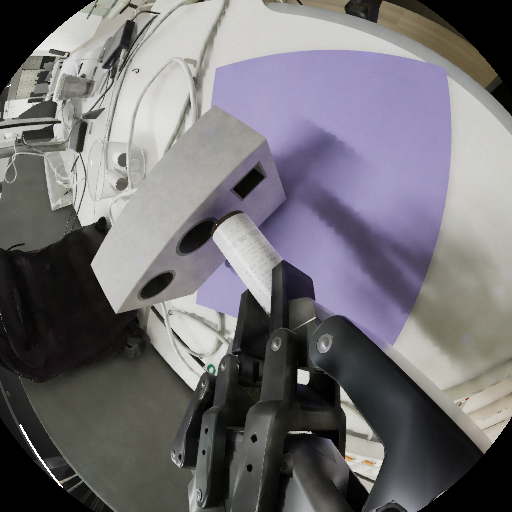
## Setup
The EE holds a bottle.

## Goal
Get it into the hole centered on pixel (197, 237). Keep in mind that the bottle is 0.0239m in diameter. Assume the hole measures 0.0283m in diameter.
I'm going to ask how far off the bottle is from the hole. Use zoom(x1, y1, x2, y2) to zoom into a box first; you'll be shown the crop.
zoom(120, 140, 320, 340)
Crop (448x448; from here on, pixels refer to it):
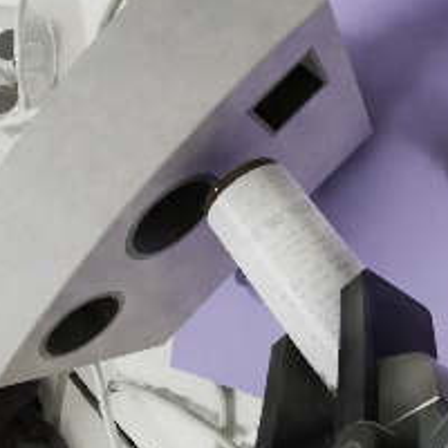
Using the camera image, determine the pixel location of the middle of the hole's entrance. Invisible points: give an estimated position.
(174,218)
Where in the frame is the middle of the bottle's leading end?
(239,186)
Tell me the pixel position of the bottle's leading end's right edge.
(275,159)
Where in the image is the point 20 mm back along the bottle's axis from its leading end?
(284,245)
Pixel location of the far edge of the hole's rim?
(189,230)
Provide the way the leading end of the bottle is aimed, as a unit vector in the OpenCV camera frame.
[-0.59, -0.77, 0.22]
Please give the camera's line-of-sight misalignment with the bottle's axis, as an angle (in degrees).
65
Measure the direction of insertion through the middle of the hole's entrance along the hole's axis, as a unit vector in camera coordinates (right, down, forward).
[-0.67, -0.72, 0.18]
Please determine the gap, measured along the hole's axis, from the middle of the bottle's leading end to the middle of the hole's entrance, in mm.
9
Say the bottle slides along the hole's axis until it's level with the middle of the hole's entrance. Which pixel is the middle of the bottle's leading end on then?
(218,164)
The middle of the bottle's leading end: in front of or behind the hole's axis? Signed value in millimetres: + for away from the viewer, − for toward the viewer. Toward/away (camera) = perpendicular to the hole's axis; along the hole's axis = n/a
-7
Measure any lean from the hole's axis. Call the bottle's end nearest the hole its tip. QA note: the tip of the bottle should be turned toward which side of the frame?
Left
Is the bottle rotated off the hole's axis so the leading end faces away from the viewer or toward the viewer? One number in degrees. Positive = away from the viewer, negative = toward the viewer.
2
